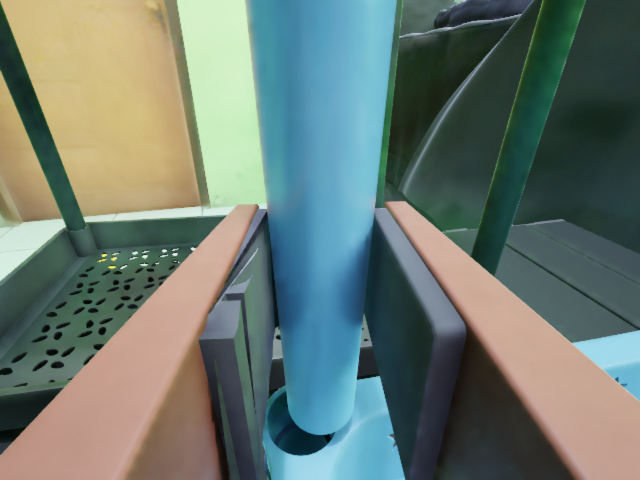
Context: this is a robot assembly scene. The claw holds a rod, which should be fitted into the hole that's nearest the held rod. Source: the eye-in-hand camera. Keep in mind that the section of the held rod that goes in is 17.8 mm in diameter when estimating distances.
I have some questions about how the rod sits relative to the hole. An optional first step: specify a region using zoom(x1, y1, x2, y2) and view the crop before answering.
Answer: zoom(180, 170, 490, 480)
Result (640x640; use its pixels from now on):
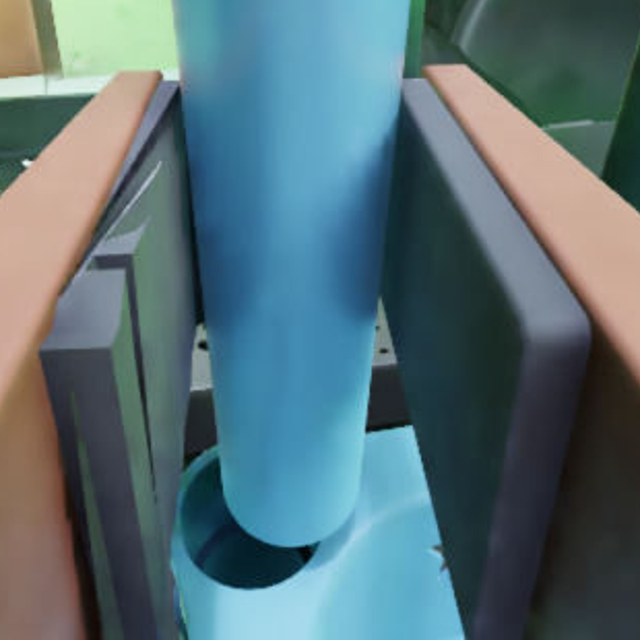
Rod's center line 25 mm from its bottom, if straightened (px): x=294, y=343
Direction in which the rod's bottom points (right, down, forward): [0.00, 0.88, 0.48]
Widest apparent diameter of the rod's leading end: 135 px
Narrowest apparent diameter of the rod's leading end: 126 px
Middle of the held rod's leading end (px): x=290, y=483
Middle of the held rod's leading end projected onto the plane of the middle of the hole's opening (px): x=290, y=509

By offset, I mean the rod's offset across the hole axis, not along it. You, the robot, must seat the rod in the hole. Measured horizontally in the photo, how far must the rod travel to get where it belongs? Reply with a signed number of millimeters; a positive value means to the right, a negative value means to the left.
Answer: -5 mm

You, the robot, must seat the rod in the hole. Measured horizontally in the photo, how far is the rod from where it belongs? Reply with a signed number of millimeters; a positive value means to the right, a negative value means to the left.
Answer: +5 mm
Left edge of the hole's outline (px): x=179, y=511

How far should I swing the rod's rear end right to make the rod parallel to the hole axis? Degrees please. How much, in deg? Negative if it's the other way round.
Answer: 1.0
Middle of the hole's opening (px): x=252, y=510
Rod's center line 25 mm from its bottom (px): x=290, y=342
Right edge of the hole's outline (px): x=325, y=509
